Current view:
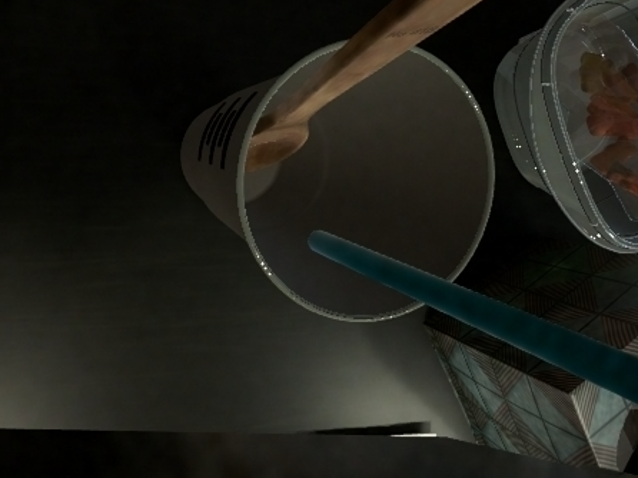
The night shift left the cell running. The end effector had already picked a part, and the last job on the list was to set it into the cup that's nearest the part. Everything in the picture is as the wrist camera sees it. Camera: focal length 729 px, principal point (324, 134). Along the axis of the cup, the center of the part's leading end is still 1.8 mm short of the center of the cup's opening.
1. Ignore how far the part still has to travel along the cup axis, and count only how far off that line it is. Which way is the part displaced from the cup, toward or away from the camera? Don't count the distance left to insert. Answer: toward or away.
toward
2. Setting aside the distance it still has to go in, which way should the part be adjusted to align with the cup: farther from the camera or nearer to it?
Farther
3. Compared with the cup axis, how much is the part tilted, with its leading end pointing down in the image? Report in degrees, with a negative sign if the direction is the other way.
-1
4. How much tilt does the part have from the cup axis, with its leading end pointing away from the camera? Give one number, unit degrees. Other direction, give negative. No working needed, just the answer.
-1
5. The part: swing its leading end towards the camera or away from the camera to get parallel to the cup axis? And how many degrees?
away, 1 degree
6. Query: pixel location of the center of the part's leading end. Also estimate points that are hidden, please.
(317, 240)
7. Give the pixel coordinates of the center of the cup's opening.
(376, 180)
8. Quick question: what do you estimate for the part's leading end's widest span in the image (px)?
22 px
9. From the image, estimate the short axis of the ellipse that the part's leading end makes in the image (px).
19 px
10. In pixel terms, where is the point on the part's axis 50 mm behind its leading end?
(392, 273)
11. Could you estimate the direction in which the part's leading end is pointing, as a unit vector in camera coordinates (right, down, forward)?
[-0.41, -0.04, 0.91]
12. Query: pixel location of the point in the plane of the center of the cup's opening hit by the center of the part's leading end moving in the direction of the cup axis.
(314, 239)
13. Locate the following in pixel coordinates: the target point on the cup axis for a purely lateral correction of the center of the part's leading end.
(379, 181)
